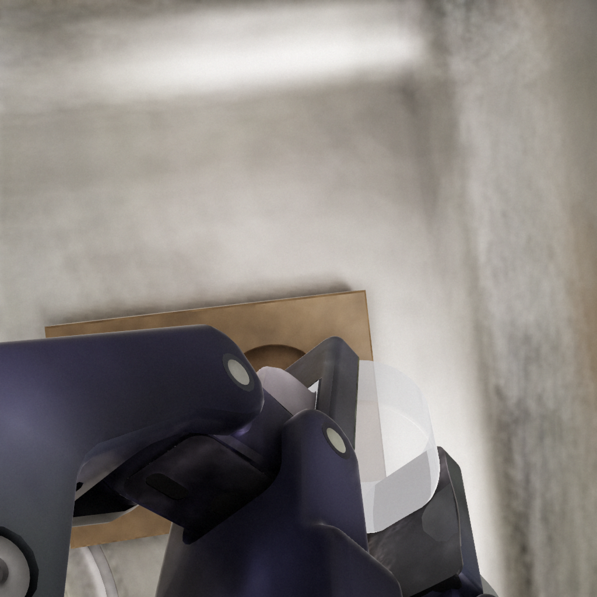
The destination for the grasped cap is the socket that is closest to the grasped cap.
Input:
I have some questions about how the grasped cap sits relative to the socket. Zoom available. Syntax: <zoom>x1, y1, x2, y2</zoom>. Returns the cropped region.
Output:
<zoom>200, 230, 560, 590</zoom>
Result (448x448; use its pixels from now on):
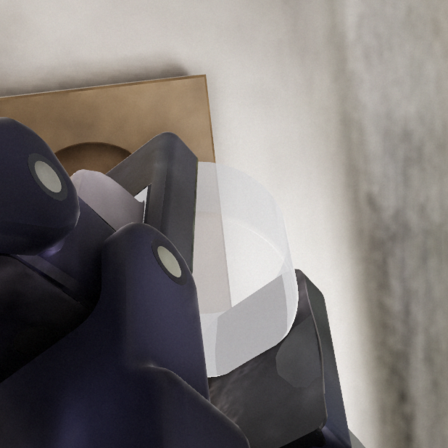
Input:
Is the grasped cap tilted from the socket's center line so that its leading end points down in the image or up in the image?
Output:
Up
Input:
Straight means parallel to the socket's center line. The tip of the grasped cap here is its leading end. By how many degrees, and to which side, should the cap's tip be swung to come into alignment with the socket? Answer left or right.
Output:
12 degrees, left
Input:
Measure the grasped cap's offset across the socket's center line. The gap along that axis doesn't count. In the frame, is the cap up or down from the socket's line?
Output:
It's up from the line in the frame.
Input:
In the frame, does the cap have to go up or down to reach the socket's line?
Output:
It has to go down in the frame.
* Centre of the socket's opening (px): [92, 216]
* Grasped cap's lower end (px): [200, 240]
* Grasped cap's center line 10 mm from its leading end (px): [200, 272]
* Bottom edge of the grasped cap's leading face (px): [200, 313]
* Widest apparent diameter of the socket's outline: 151 px
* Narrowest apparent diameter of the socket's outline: 147 px
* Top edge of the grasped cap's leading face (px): [200, 161]
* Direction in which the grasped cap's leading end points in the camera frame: [0.09, -0.34, 0.94]
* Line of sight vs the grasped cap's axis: 30°
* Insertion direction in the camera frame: [-0.13, 0.00, 0.99]
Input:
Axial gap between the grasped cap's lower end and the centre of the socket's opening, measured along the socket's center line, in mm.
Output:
Hard to tell from nearly end-on: probably 23 to 41 mm. A look from the side would settle it.
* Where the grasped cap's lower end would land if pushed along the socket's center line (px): [166, 212]
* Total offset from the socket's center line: 15.5 mm
